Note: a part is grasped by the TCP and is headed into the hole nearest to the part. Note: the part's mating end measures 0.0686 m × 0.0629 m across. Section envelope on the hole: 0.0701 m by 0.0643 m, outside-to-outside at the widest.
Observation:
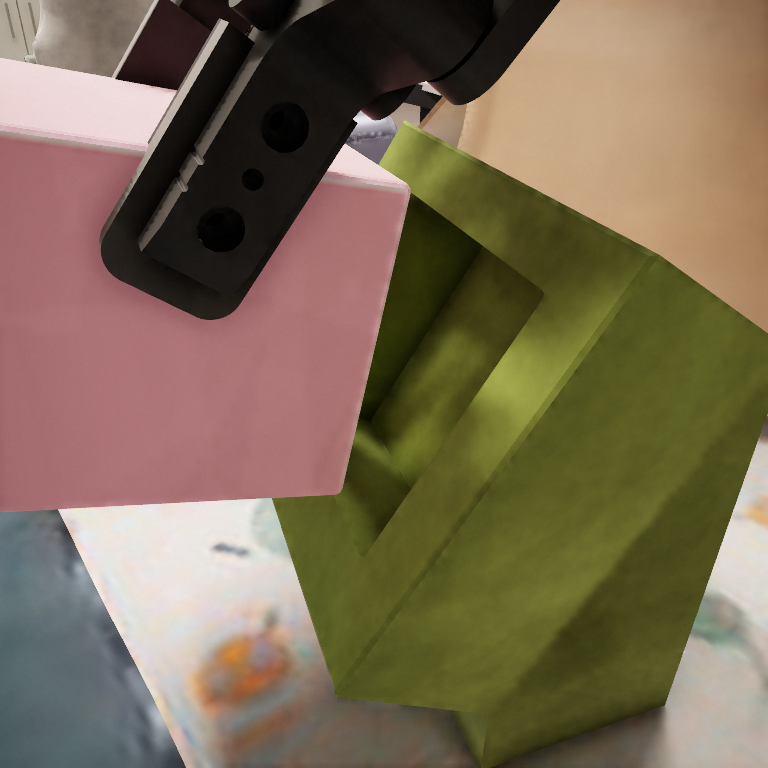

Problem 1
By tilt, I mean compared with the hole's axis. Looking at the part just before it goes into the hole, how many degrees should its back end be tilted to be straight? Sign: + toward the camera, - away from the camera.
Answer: +2°
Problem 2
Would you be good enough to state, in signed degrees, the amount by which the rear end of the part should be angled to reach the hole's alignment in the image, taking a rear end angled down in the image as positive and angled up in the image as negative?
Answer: -20°
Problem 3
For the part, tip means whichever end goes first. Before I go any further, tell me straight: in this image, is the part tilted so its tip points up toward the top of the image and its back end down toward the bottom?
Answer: Yes
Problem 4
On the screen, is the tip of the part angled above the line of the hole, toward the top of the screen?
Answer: Yes
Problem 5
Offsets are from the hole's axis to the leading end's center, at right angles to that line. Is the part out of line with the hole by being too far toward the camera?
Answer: No
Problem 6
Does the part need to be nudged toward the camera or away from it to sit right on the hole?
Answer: Toward it
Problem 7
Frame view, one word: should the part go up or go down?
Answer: down
